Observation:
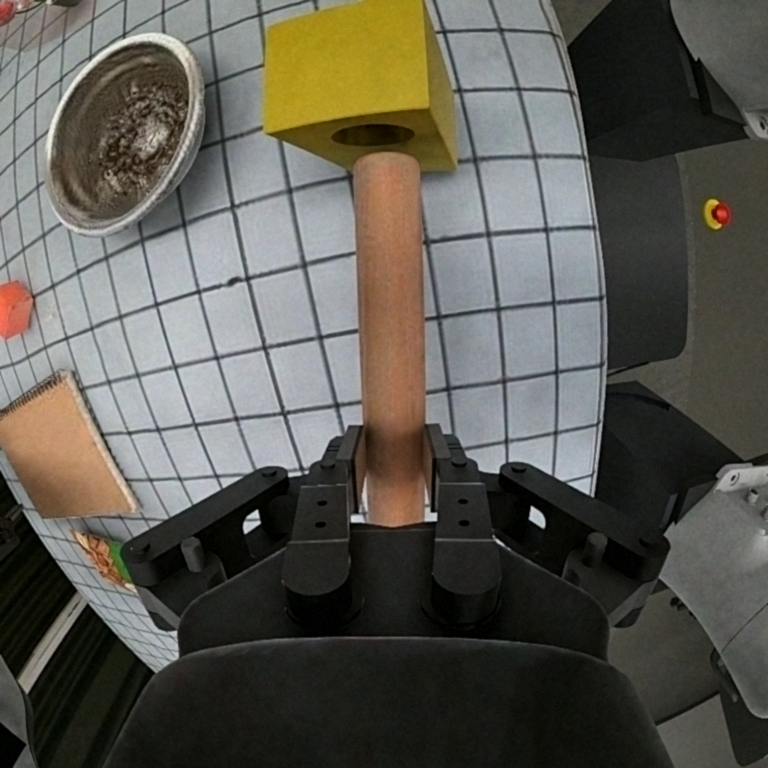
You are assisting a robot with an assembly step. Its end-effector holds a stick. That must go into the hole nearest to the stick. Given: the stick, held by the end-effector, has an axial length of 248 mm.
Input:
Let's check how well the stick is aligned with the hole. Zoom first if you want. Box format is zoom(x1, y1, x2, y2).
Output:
zoom(220, 110, 550, 440)
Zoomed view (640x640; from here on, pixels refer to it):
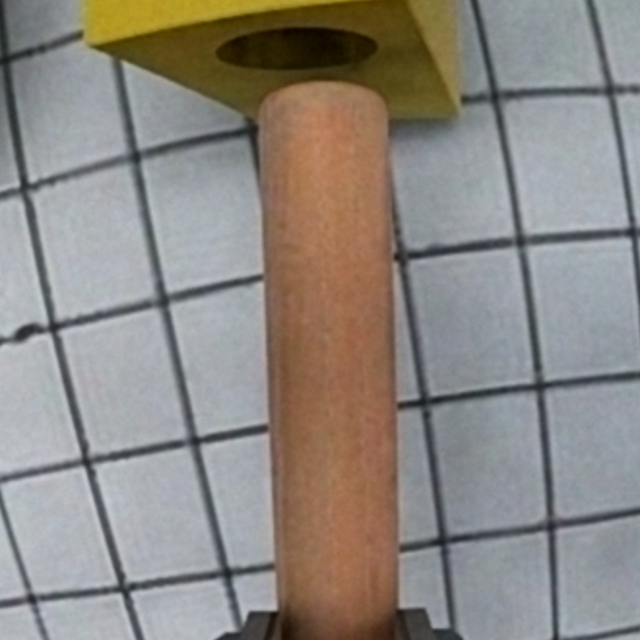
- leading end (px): (321, 97)
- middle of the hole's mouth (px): (296, 50)
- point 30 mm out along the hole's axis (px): (300, 189)
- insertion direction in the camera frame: [-0.03, -0.94, -0.35]
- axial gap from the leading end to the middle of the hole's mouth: 8.1 mm
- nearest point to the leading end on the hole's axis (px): (297, 86)
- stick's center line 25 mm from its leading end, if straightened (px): (324, 207)
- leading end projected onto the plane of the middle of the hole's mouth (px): (320, 63)
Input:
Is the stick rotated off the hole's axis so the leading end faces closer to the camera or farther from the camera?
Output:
farther
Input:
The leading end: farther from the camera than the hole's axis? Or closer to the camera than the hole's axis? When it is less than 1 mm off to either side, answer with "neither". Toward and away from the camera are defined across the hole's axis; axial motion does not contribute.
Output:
farther
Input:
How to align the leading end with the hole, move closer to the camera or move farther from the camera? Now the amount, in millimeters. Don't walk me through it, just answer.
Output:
10.5 mm closer
